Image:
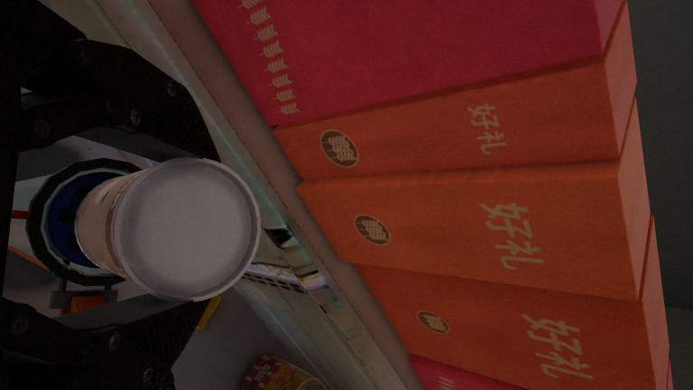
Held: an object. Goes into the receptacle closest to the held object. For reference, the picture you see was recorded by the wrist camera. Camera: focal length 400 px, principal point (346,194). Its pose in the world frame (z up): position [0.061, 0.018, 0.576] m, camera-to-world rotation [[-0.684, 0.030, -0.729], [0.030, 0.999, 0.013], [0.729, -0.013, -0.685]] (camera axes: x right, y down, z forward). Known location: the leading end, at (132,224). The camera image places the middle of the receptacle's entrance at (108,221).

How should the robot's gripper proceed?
Tilt the object's back end 6° to the far side, pivoting on its leading end. Shift the object 12.0 mm to the near side. Then slide it straight in.

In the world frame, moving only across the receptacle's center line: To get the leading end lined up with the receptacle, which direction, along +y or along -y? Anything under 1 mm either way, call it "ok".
-y

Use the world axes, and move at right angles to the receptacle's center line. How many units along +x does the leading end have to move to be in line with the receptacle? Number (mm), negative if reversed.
11.8

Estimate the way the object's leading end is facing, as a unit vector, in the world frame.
[-0.10, 0.03, -0.99]

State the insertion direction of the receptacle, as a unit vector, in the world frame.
[0.00, 0.00, -1.00]
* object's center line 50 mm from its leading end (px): (156,225)
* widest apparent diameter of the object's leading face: 109 px
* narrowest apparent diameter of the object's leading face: 97 px
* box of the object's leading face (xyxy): [74, 175, 182, 273]
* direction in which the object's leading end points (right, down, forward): [-0.66, 0.04, 0.75]
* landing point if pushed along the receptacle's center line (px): (129,223)
